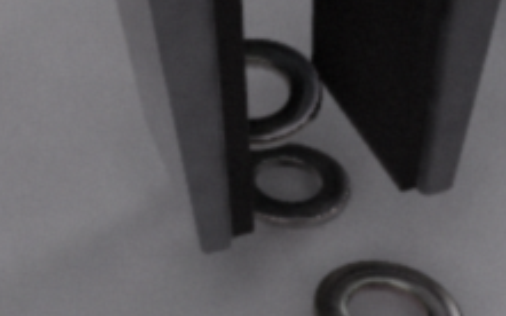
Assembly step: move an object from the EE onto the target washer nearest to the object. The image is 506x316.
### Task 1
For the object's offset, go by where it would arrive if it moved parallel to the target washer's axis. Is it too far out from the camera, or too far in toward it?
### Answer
Too far in toward the camera, 2.8 mm.
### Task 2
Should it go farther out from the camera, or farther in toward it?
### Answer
Farther out from the camera, 2.8 mm.
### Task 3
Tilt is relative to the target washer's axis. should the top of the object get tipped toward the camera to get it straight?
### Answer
no
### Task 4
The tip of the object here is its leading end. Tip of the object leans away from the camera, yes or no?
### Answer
Yes
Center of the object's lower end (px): (252, 96)
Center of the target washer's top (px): (288, 179)
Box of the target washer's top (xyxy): [227, 141, 351, 221]
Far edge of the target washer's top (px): (293, 141)
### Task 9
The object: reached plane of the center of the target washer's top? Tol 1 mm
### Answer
No
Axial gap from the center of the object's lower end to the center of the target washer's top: 18.5 mm
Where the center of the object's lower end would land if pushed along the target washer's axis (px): (241, 184)
